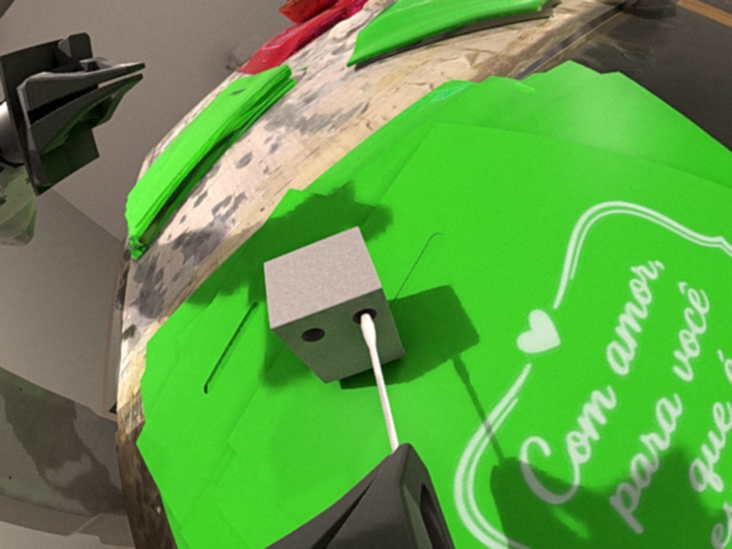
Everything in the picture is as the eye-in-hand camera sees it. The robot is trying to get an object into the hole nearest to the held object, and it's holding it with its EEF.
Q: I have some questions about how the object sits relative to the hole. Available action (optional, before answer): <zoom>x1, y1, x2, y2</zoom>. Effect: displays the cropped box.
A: <zoom>310, 270, 410, 370</zoom>
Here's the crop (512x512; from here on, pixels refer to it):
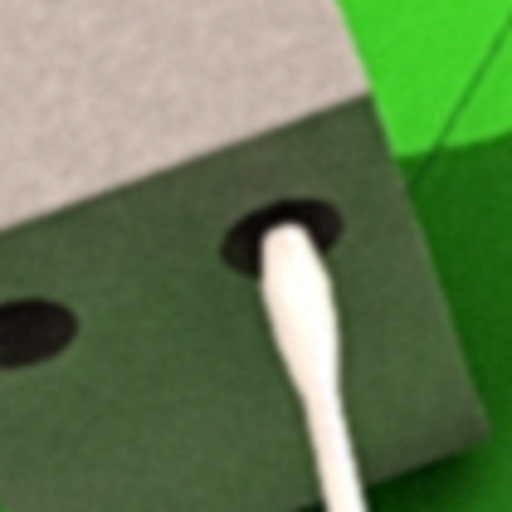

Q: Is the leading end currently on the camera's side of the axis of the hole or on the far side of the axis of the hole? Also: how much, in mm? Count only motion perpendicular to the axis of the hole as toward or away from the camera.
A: Camera's side, 3.9 mm

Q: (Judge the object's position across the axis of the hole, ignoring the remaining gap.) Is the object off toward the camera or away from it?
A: toward

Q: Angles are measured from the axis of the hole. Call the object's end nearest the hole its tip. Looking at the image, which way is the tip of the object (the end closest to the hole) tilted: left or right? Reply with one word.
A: right

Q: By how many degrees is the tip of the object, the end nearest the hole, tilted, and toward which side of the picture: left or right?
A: 5° to the right

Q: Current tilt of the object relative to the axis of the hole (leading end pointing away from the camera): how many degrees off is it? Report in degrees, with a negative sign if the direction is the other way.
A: +5

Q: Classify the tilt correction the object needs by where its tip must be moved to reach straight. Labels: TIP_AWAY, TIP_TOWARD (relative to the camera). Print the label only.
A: TIP_TOWARD
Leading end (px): [283, 228]
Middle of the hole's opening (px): [282, 238]
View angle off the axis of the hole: 57 degrees
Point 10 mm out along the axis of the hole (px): [316, 342]
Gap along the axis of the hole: 1.7 mm
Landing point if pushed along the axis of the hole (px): [277, 211]
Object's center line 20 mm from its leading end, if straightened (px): [357, 450]
